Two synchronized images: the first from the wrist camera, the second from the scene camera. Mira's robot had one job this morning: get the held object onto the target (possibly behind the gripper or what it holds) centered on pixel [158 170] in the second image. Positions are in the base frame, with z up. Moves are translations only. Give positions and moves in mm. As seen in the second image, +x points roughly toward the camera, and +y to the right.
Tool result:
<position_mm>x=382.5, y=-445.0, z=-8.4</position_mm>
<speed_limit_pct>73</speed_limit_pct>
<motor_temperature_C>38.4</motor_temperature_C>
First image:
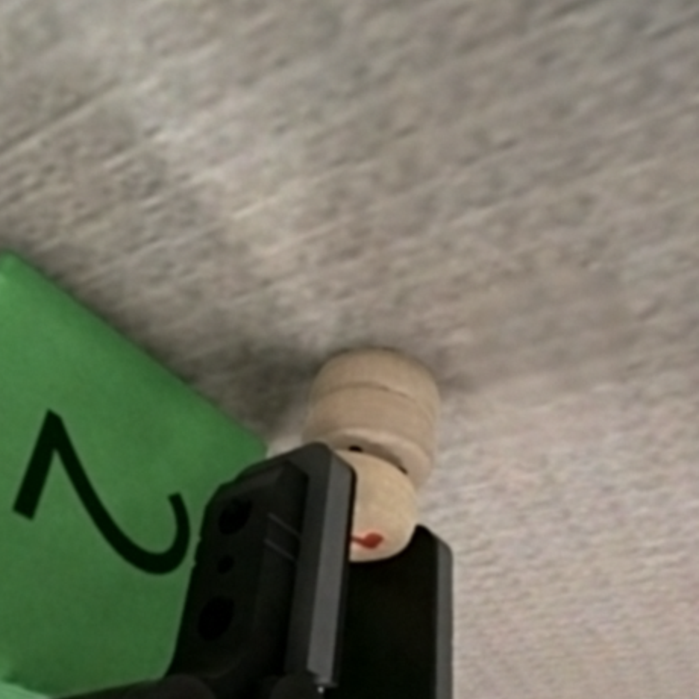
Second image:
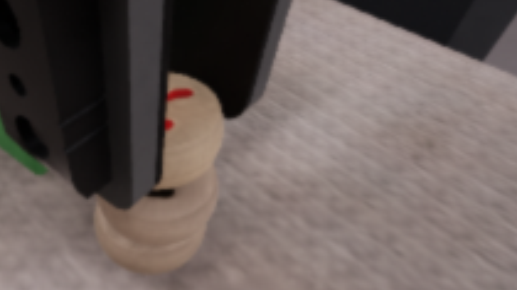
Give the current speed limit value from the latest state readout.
73%
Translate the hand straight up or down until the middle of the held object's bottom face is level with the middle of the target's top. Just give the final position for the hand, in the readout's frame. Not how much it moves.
x=382.5, y=-445.0, z=-11.4
